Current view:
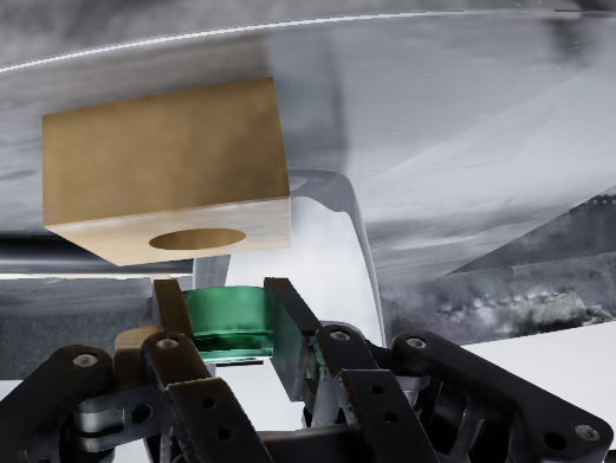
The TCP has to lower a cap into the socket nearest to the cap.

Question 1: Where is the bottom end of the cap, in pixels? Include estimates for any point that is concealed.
[221, 294]
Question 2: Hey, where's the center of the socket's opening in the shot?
[197, 240]
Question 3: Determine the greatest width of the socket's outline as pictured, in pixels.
98 px
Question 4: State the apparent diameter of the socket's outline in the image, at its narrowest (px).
21 px
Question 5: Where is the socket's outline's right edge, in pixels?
[246, 236]
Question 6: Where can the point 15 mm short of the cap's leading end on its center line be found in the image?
[224, 344]
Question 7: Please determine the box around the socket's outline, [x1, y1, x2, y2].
[148, 228, 246, 250]
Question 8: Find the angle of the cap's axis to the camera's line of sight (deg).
80°
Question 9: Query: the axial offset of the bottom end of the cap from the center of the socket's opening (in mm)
20.8 mm
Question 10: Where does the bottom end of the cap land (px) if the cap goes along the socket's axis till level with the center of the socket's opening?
[215, 227]
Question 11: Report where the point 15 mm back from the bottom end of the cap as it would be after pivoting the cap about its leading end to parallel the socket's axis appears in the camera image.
[224, 344]
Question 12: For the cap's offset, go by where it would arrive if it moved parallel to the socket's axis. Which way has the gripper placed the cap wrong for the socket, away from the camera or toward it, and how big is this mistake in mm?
Toward the camera, 15.7 mm.
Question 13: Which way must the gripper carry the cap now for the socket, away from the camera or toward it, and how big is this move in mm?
Away from the camera, 15.7 mm.
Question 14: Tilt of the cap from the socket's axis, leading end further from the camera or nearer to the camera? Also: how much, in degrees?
further, 3°
